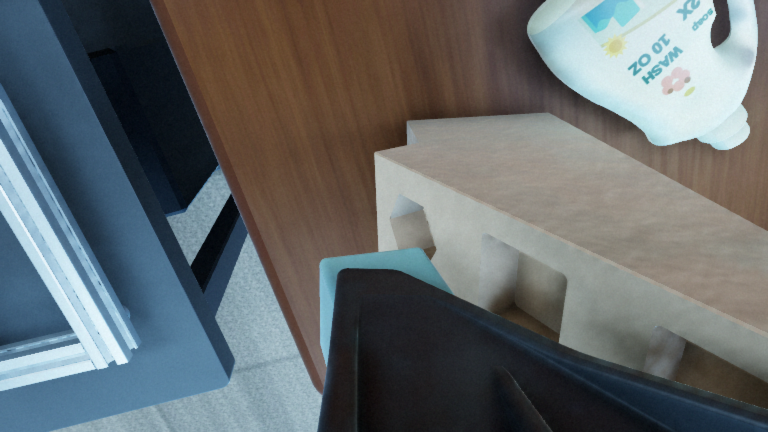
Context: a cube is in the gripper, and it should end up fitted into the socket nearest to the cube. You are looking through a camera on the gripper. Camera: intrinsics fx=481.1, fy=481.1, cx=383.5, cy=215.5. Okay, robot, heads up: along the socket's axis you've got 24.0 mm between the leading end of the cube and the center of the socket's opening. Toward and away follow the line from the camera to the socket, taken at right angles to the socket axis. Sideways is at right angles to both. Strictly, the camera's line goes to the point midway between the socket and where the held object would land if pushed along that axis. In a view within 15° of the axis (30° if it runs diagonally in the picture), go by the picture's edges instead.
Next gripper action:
Tilt the cube's rear end 12.2° down in the image and 7.2° toward the camera, pivoting on its leading end. Twist it 5.0° counterclockwise, as seen from its rear end. Move the cube 3.3 mm down in the image and 3.3 mm away from the camera. Then guide it straight in.
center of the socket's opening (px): (516, 301)
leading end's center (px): (436, 319)
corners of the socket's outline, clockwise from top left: (482, 230), (568, 276), (553, 379), (477, 320)
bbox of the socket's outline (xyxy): [477, 230, 568, 379]
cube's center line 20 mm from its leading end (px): (345, 334)
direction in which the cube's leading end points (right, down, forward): [0.95, -0.09, 0.29]
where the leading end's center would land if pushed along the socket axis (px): (518, 285)
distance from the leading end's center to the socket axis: 4.7 mm
